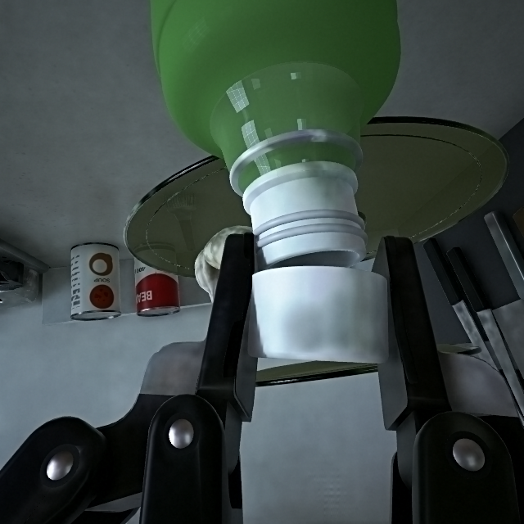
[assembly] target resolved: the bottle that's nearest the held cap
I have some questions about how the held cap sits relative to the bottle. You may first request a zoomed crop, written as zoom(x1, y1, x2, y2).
zoom(220, 180, 450, 410)
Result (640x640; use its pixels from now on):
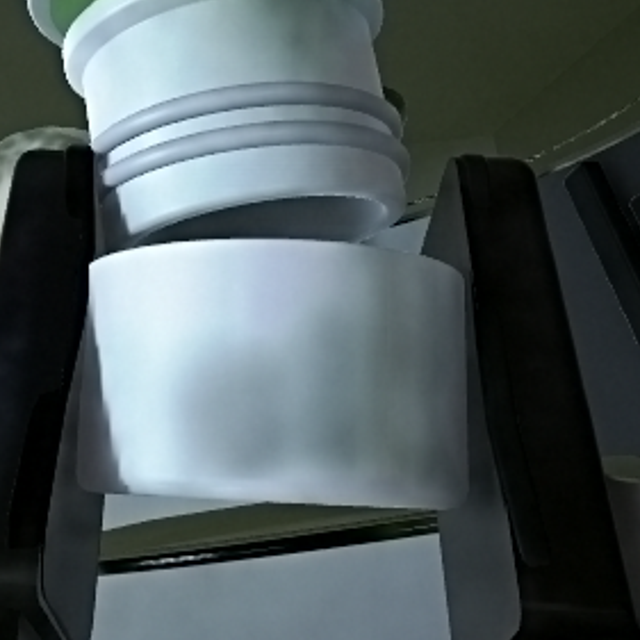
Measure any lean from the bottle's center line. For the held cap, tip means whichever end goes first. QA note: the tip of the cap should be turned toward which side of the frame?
Left
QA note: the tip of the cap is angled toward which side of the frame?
Right
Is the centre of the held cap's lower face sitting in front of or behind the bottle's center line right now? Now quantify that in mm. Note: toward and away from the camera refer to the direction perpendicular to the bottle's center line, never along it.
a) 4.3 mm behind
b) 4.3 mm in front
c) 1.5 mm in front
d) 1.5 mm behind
b
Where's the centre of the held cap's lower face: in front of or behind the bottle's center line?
In front
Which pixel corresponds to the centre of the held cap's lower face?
(267, 282)
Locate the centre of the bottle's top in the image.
(256, 240)
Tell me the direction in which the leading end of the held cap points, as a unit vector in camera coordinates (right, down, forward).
[0.05, -0.97, 0.25]
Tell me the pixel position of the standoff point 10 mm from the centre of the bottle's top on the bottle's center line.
(277, 355)
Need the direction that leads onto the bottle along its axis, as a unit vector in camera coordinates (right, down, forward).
[-0.14, -0.95, 0.27]
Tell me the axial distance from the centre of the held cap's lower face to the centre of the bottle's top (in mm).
4.6 mm
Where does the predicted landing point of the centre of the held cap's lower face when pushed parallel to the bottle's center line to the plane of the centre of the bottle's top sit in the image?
(257, 227)
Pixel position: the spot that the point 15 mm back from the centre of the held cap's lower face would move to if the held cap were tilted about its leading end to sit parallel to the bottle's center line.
(303, 471)
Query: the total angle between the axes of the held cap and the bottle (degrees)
11 degrees
